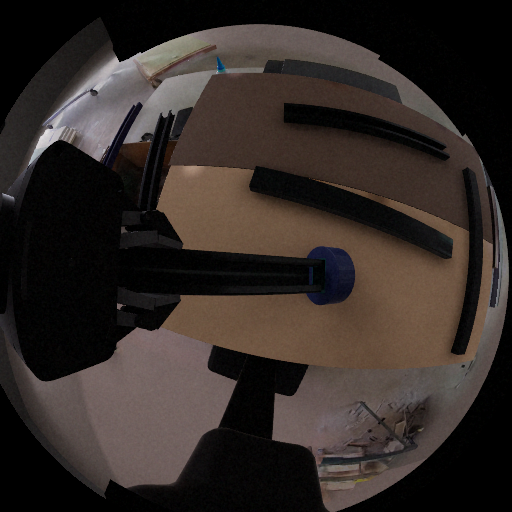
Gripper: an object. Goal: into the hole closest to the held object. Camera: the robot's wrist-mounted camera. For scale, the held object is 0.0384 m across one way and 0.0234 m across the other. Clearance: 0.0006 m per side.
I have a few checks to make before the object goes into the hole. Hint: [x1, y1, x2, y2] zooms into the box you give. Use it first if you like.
[200, 180, 400, 380]
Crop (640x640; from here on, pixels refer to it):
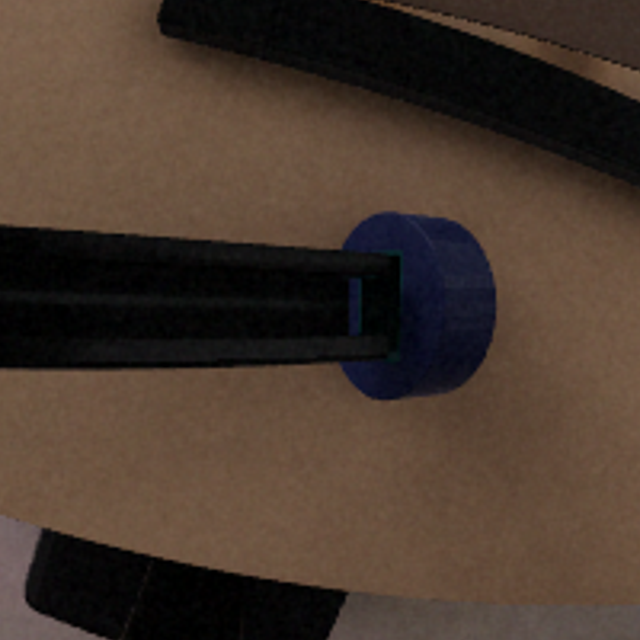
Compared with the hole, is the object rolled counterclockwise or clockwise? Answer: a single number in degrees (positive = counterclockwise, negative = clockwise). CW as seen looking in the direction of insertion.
+2
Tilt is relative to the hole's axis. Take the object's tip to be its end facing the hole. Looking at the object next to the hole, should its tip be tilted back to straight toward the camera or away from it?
Its tip should be tilted back toward the camera.
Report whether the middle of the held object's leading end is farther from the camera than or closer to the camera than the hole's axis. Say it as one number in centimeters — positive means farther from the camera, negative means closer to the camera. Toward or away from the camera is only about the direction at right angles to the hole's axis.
-0.76
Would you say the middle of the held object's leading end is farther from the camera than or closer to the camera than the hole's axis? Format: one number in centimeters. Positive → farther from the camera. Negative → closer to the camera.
-0.76
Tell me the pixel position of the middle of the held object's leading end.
(367, 307)
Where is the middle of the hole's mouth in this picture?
(379, 306)
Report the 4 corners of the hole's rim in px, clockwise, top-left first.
(361, 257), (400, 254), (397, 359), (359, 353)
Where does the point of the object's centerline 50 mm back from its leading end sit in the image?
(254, 305)
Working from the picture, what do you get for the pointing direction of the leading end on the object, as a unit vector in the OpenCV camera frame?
[0.91, 0.06, 0.42]
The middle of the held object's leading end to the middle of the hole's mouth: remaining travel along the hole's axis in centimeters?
1.19 cm
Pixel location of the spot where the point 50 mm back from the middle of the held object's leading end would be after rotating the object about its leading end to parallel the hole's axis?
(248, 306)
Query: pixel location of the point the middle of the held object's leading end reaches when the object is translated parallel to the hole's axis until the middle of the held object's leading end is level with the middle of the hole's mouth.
(391, 307)
